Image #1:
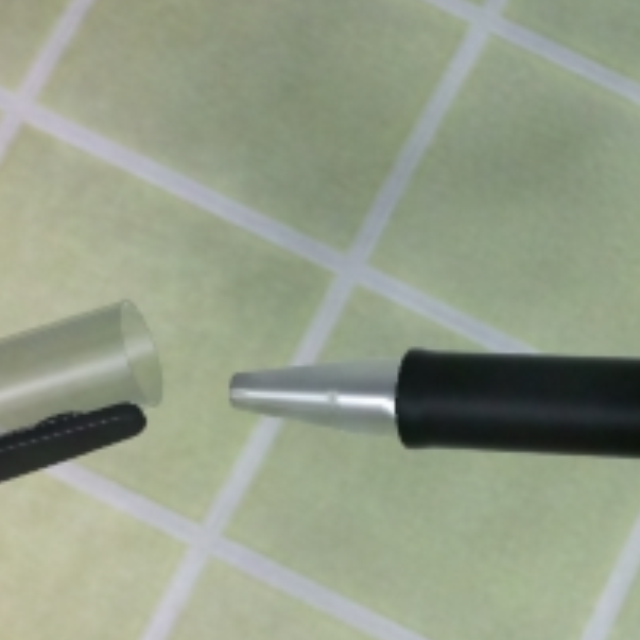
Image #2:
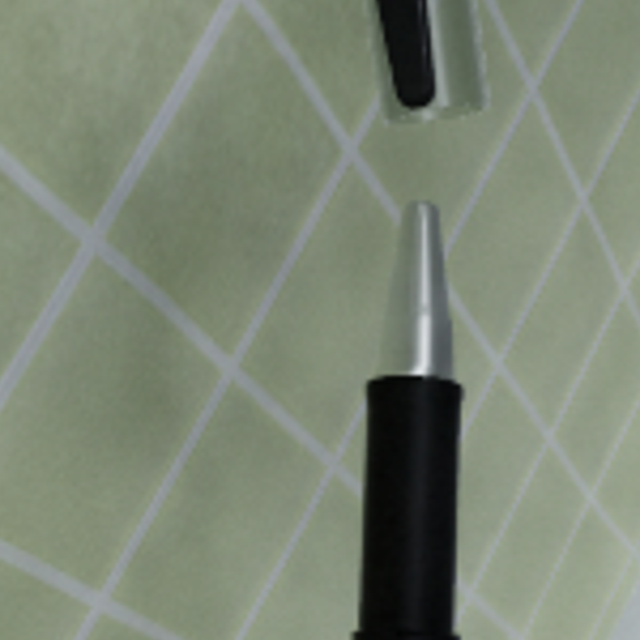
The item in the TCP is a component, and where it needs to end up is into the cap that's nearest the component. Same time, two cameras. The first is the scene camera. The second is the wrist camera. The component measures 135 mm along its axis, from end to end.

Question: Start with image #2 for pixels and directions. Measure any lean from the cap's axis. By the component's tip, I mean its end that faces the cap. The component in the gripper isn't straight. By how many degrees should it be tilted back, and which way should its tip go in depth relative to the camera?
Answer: 16°, tip toward the camera

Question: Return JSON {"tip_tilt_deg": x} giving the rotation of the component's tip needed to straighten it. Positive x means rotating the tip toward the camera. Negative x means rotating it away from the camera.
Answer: {"tip_tilt_deg": 16}

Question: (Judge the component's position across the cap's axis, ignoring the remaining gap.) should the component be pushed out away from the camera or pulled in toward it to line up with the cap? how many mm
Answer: pushed out away from the camera, 5.7 mm

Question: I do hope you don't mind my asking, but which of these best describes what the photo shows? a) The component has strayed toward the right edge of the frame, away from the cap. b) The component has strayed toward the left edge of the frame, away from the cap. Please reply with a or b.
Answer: b

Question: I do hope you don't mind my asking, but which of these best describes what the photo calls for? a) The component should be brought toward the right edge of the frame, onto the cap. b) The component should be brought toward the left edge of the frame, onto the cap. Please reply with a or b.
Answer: a

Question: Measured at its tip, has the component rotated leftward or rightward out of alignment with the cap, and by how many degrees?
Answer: Rightward, 10°

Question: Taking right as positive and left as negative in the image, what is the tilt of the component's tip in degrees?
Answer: 10°
